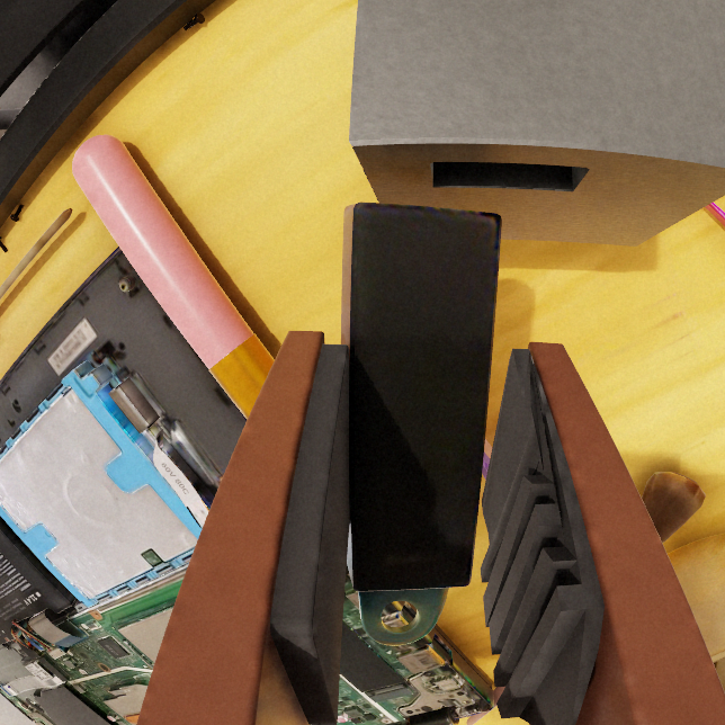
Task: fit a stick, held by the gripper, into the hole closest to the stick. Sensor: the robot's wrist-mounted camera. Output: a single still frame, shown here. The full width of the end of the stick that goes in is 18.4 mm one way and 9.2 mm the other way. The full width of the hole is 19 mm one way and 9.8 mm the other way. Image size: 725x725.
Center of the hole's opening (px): (507, 176)
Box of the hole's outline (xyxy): [430, 161, 590, 191]
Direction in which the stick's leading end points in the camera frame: [0.07, -0.93, -0.35]
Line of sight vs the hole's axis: 70°
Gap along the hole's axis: 4 mm
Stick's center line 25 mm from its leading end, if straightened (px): (420, 409)
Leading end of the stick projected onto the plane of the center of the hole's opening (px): (422, 174)

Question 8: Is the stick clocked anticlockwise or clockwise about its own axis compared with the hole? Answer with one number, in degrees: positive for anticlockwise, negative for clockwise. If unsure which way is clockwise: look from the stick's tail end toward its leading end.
-19

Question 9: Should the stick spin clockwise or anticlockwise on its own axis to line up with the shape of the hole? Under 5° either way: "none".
Anticlockwise

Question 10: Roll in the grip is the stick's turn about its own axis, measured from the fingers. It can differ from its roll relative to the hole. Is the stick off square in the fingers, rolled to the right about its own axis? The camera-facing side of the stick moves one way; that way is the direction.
Yes

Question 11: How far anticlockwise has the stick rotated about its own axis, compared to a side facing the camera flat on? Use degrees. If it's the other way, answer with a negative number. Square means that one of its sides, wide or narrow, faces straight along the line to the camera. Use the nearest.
-15

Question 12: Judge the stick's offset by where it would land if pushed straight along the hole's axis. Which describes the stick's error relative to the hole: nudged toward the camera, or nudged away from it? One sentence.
It's nudged toward the camera.

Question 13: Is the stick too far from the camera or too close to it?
Too close to the camera, by 1 mm.

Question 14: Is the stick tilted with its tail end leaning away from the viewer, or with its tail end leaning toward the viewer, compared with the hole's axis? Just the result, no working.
Away

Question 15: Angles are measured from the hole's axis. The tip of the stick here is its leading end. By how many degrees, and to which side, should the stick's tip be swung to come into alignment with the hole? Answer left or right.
4 degrees, left

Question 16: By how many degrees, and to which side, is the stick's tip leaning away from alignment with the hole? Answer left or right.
4 degrees, right
